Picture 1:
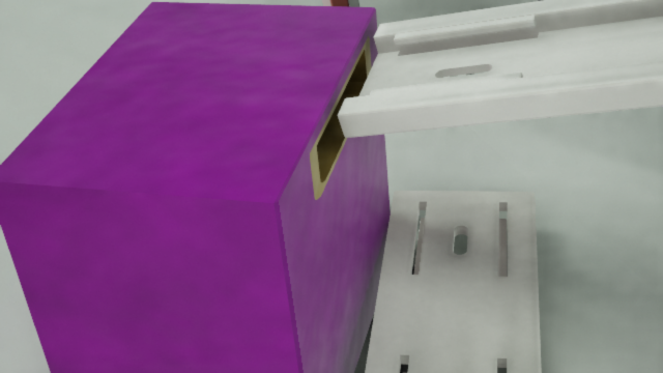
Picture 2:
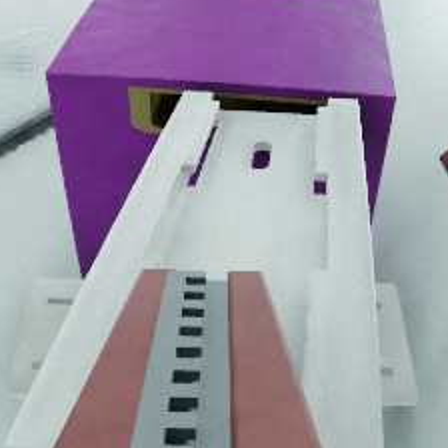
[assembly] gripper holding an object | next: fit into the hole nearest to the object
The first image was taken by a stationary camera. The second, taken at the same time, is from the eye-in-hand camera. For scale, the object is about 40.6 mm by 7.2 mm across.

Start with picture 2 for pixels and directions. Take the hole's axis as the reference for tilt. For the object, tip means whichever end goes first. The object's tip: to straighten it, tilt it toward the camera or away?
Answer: Toward, by 11°.
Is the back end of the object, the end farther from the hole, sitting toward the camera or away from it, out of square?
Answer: Toward the camera
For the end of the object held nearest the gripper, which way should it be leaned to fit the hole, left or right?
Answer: right
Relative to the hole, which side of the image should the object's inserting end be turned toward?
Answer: Left
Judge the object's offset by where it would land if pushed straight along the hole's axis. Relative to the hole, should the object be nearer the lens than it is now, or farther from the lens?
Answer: Farther
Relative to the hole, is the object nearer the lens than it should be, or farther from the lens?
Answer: Nearer
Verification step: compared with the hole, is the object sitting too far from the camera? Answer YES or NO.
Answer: NO
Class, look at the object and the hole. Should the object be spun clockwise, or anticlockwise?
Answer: clockwise
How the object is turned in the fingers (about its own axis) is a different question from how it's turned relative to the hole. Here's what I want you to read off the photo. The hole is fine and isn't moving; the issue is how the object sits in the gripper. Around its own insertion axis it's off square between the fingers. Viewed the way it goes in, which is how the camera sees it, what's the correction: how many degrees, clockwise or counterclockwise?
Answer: 2 degrees clockwise
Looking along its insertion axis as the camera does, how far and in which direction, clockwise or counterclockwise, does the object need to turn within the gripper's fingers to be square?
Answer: It needs to turn 2° clockwise in the fingers.
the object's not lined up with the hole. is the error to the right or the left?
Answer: to the right
